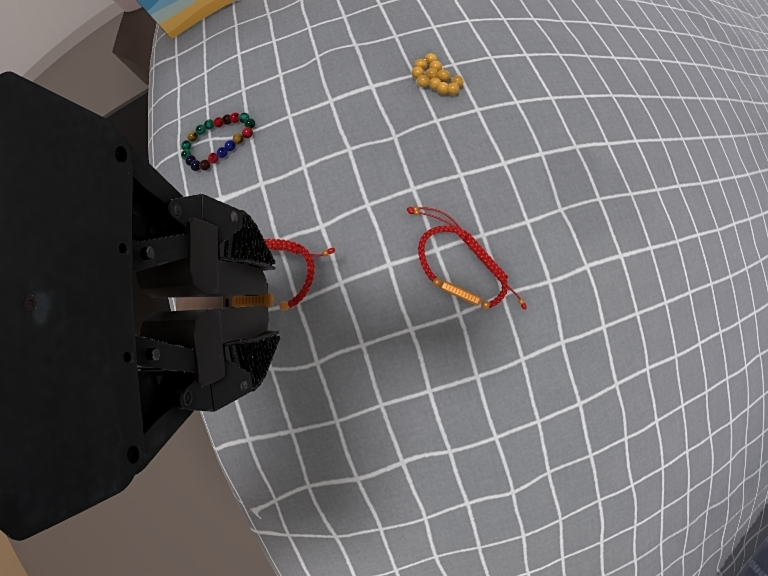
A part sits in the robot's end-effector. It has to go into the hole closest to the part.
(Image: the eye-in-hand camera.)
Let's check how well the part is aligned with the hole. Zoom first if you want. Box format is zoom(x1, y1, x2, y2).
zoom(210, 230, 310, 330)
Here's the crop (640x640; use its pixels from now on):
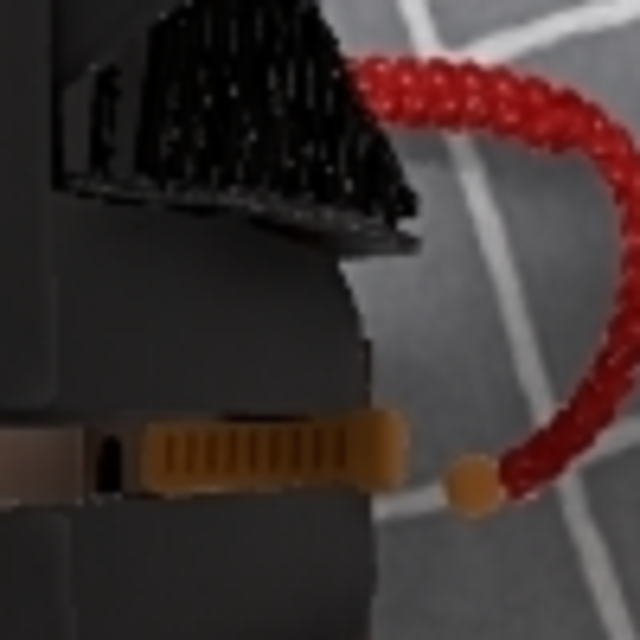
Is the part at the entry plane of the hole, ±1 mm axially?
no
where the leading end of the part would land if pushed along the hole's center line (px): (109, 455)
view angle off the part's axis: 45°
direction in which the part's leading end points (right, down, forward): [-0.93, 0.04, 0.36]
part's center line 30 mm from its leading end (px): (395, 449)
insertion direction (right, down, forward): [-1.00, 0.02, 0.03]
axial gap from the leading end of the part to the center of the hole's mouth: 4.4 mm
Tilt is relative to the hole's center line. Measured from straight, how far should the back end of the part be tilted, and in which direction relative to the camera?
20°, away from the camera
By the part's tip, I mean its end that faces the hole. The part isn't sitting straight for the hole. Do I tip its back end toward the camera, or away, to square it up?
Away
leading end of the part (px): (151, 455)
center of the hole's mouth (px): (110, 480)
